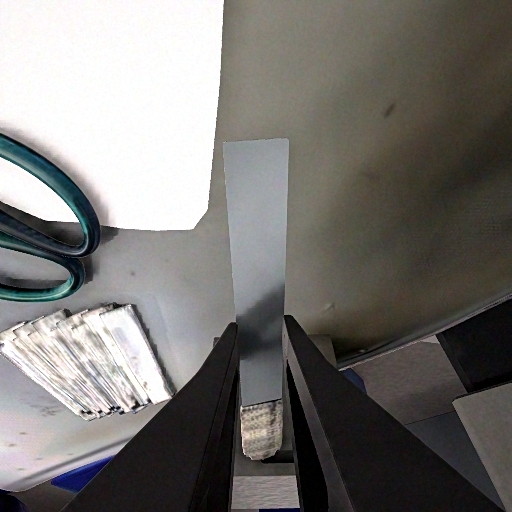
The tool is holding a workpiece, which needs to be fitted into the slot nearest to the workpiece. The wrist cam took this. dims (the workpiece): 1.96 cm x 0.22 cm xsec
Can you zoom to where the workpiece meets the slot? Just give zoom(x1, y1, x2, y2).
zoom(210, 330, 360, 480)
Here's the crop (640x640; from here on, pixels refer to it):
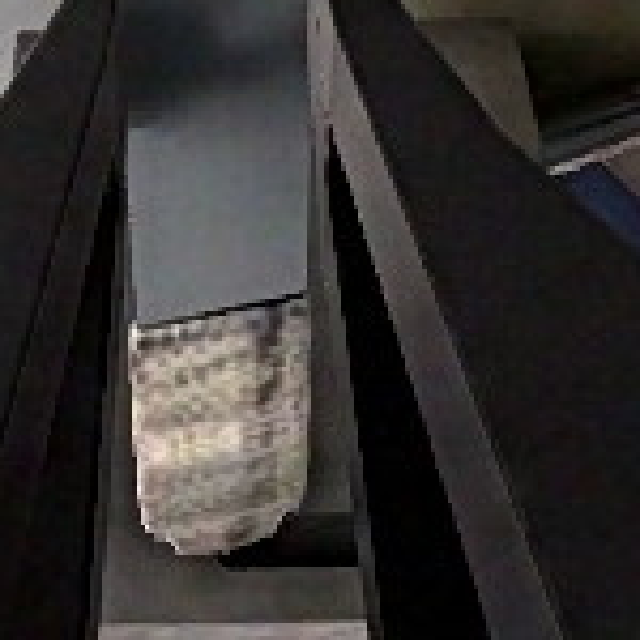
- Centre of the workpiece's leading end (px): [225, 540]
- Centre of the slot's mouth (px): [313, 540]
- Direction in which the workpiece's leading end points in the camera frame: [0.02, 0.86, 0.51]
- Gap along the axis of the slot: 0.5 mm
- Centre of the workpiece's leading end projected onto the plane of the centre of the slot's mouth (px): [225, 542]
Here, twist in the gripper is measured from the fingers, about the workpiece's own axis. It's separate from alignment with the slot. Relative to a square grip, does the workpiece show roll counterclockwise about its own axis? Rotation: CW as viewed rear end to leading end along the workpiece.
Yes
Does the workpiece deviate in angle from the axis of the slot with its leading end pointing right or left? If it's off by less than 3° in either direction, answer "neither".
neither
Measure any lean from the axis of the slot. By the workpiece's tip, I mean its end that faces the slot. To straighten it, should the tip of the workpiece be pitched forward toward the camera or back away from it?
The tip should be pitched back away from the camera.
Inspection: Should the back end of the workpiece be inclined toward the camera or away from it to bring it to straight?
The back end should be inclined 8° toward the camera.
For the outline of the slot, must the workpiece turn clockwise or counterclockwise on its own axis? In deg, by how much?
12° clockwise
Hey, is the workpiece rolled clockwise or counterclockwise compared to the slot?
Counterclockwise
